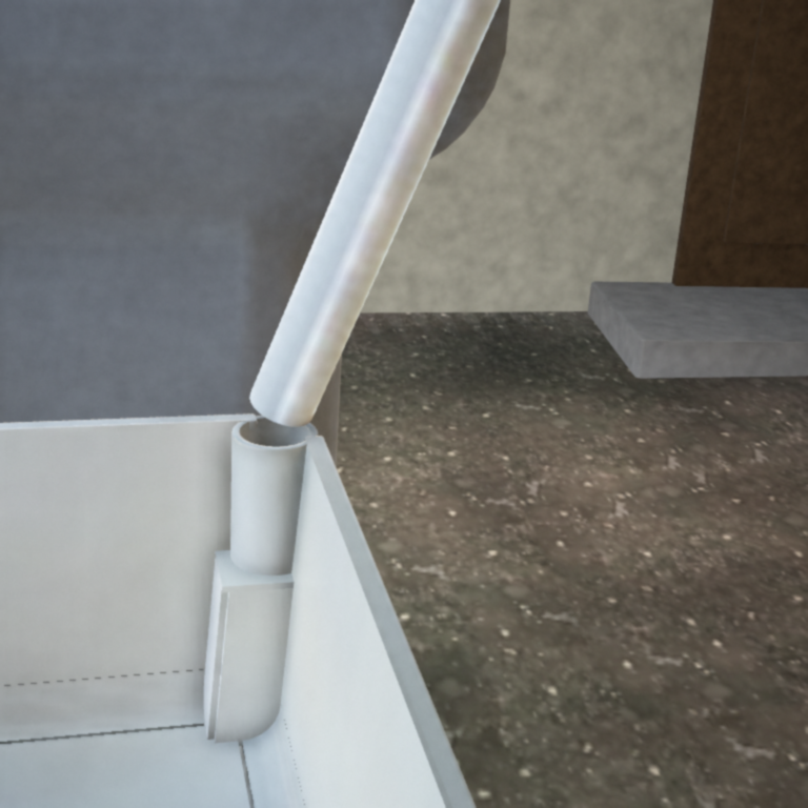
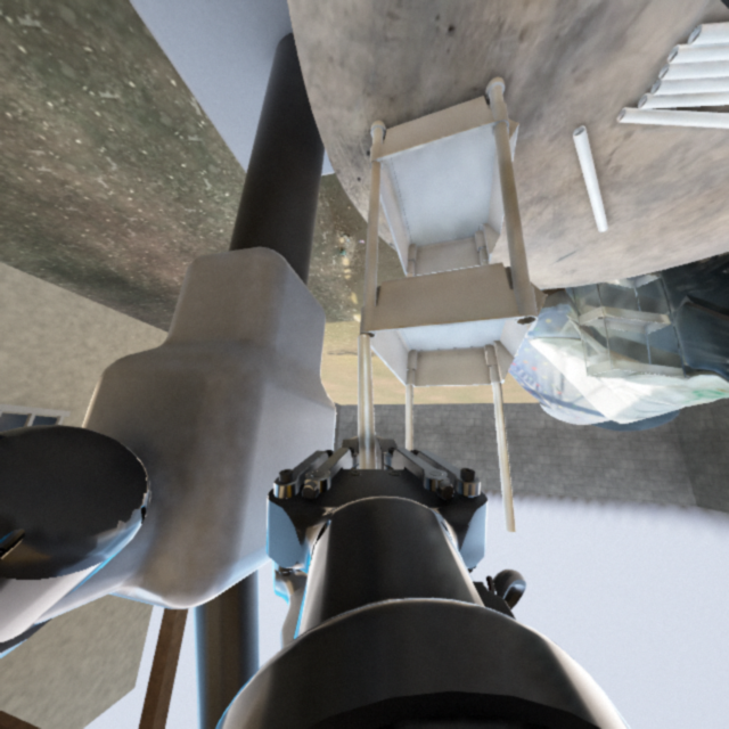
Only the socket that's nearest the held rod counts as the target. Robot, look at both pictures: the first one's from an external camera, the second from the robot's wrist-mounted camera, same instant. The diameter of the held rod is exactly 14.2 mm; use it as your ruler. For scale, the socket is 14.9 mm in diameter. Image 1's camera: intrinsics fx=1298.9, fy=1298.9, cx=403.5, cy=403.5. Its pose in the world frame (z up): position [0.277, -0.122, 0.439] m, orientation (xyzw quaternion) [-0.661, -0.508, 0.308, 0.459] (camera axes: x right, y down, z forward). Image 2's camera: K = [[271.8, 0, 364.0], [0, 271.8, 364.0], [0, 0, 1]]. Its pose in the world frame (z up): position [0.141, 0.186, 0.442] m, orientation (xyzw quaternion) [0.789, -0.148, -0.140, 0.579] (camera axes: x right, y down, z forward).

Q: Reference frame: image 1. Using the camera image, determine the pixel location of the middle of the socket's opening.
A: (275, 431)

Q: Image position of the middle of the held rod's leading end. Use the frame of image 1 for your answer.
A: (280, 407)

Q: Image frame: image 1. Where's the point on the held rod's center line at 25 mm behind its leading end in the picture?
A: (322, 310)

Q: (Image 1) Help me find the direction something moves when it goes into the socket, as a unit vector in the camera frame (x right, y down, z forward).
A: [-0.06, 0.92, 0.39]

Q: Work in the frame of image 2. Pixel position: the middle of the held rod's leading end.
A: (364, 338)

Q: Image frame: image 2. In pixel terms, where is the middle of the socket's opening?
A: (367, 335)

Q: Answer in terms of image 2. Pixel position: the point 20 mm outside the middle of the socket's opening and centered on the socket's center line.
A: (367, 352)

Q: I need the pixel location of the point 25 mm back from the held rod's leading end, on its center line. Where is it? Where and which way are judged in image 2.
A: (364, 355)

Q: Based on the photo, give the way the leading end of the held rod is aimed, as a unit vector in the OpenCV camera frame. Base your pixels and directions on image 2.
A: [-0.02, -0.80, 0.60]

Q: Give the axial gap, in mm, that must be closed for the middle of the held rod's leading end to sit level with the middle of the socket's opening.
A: 4 mm

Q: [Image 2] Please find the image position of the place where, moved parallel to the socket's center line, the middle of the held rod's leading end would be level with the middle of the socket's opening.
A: (364, 334)

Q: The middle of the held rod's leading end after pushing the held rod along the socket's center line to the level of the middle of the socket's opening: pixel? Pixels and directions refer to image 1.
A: (280, 423)

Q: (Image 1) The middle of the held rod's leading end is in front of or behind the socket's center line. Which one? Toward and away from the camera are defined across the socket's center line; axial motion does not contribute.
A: Behind

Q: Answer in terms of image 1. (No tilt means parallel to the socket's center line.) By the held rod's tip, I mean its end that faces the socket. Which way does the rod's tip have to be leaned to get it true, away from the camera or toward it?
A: Toward

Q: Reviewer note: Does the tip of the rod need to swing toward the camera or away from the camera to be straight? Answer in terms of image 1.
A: The tip needs to swing 8° toward the camera.

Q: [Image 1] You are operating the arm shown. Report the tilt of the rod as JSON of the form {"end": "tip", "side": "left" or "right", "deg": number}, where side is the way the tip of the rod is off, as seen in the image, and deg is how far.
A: {"end": "tip", "side": "left", "deg": 19}

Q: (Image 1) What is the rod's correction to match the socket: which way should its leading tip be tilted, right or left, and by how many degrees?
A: Right, 19 degrees

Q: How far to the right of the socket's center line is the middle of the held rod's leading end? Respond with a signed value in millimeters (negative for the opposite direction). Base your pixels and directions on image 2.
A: -4

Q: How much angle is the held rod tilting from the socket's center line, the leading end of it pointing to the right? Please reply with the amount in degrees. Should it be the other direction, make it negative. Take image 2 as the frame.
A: -4

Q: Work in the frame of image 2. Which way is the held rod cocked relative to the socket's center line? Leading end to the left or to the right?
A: Left
